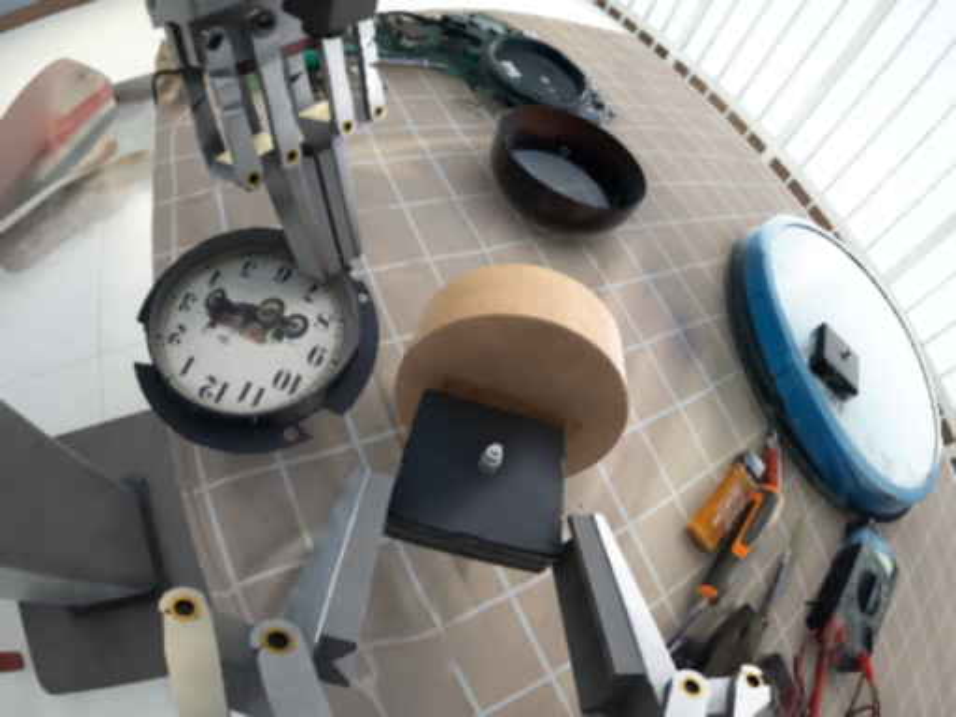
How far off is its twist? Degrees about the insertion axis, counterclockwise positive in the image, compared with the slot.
+4
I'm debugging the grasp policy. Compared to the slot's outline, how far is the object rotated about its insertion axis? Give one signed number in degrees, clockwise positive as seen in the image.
-4°
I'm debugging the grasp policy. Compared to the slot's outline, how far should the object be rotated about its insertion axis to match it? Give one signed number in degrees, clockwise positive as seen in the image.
4°
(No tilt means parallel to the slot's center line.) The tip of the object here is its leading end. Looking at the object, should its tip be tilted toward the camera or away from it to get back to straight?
away
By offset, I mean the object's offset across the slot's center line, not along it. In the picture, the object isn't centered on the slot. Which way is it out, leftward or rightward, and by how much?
Leftward, 6.8 mm
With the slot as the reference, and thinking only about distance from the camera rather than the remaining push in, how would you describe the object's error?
Closer to the camera than the target
